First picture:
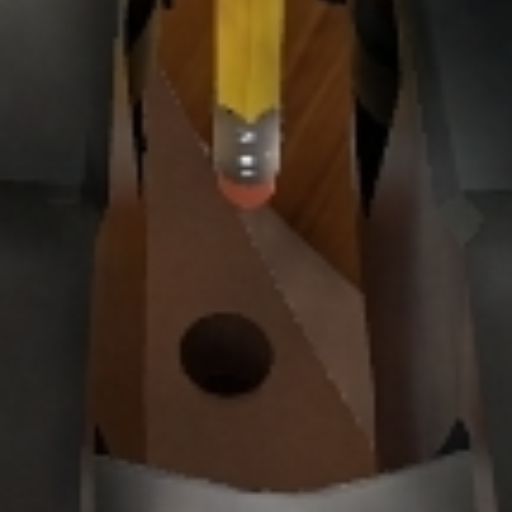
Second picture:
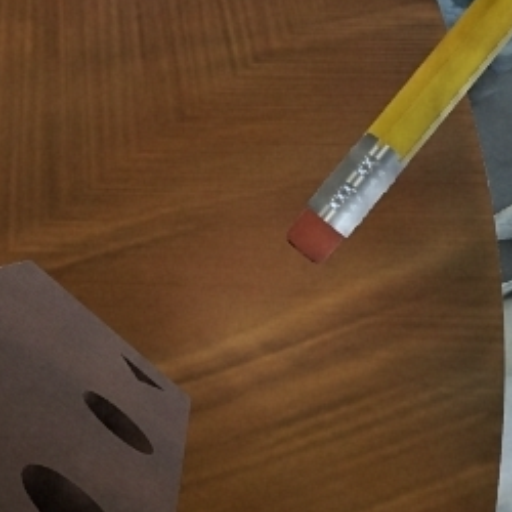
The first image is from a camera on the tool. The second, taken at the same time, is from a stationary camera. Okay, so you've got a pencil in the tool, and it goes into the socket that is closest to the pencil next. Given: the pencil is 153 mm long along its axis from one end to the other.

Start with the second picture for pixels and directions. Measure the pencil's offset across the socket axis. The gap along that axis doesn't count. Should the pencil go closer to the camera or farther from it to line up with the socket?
Closer
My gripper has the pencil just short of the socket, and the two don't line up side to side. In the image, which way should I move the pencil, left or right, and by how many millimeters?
Left, 4.2 mm
